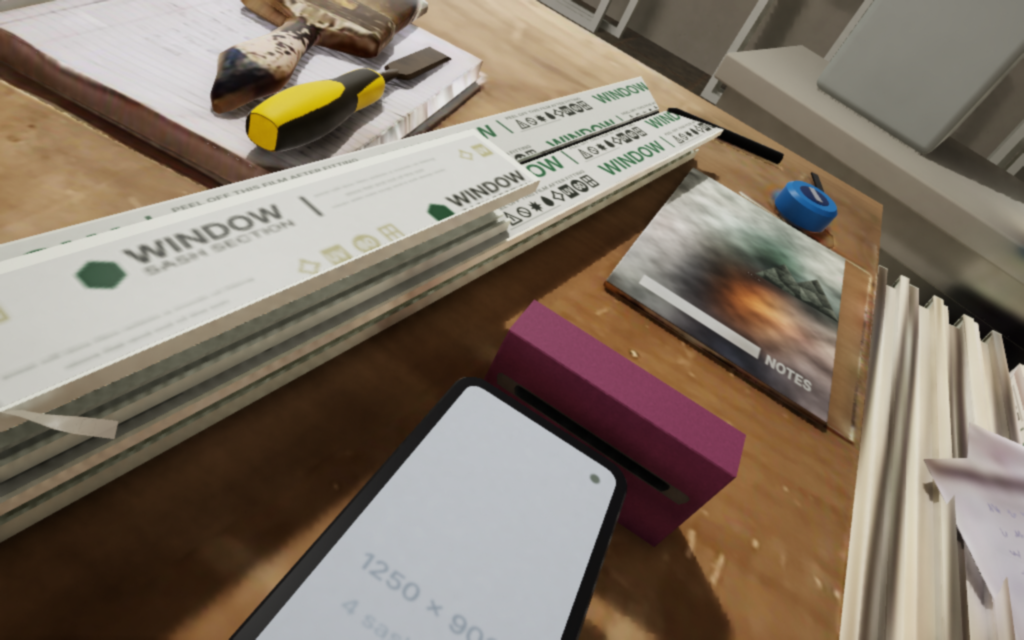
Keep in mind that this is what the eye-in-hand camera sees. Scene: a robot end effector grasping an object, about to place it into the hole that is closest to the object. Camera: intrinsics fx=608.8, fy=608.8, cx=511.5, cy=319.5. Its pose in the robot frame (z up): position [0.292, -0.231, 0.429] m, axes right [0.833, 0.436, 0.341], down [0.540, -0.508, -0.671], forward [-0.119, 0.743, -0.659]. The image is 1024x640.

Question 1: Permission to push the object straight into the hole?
Not yet. Tilt the object's rear end 7° away from the viewer, pivoting on its leading end. Move the object 19.7 mm to the right and 15.8 mm away from the viewer. Then guide it straight in.

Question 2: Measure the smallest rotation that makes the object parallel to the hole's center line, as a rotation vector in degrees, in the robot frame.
[7, 0, -1]

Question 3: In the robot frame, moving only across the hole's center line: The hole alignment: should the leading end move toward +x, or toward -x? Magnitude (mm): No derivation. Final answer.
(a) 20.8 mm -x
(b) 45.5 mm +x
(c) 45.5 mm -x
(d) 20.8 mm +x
d

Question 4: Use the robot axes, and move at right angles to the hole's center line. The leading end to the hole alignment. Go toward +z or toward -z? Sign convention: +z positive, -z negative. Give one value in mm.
-14.2

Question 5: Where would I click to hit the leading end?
[546, 424]

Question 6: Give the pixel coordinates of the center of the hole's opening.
[589, 438]

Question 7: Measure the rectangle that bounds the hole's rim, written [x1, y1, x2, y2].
[512, 383, 671, 493]

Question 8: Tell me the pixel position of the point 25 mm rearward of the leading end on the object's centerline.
[525, 460]

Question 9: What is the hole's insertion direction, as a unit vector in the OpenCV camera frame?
[0.44, -0.51, 0.74]

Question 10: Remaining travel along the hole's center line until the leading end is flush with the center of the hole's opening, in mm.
20.7 mm

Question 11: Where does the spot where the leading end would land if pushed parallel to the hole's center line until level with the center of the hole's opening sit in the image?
[564, 395]
